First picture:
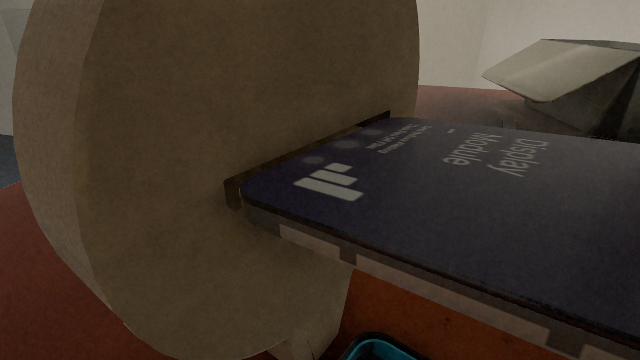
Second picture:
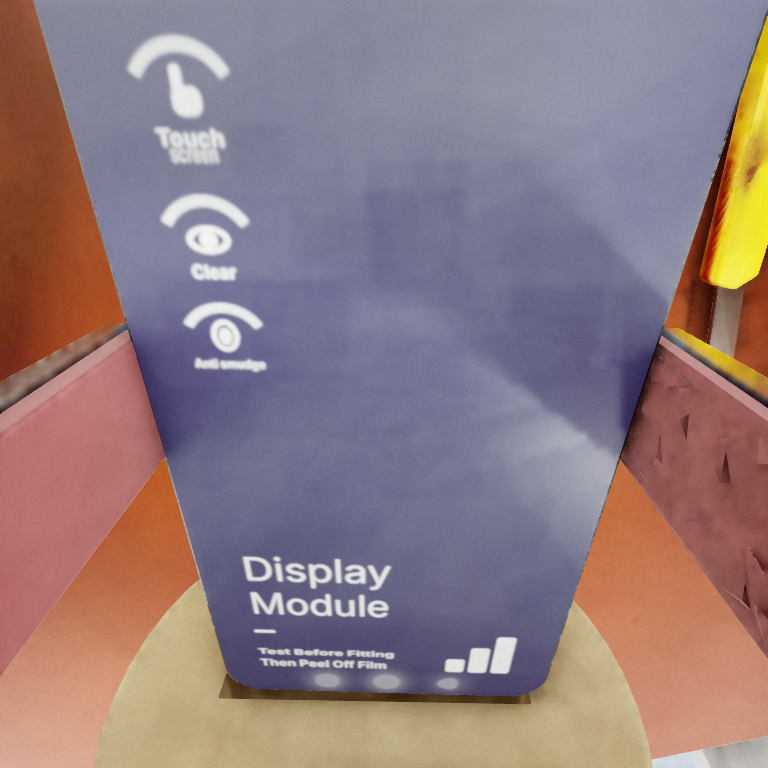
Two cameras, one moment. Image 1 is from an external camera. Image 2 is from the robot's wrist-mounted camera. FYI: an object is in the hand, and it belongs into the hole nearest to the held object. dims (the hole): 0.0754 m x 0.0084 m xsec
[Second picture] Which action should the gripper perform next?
Swing the object's back end 4 degrees farther from the camera, pivoting on its leading end. Move the object 2.6 mm left. Then slide it straight in.
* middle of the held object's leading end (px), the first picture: (331,153)
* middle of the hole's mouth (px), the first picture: (330,148)
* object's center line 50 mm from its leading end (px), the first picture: (540,196)
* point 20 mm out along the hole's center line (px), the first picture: (394,166)
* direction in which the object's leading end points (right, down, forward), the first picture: [-0.80, -0.21, 0.56]
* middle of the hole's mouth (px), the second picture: (374,684)
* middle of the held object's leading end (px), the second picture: (385,678)
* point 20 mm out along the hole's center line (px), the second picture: (374,630)
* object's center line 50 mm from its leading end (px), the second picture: (388,539)
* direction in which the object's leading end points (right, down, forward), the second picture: [-0.01, 0.85, 0.53]
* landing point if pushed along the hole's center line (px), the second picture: (385,684)
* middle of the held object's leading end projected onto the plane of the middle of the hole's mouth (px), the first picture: (325,151)
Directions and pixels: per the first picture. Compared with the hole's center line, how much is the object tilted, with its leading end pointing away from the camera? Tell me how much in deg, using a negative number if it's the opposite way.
2
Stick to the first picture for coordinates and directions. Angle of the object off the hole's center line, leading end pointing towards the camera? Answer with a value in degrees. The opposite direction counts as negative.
-2
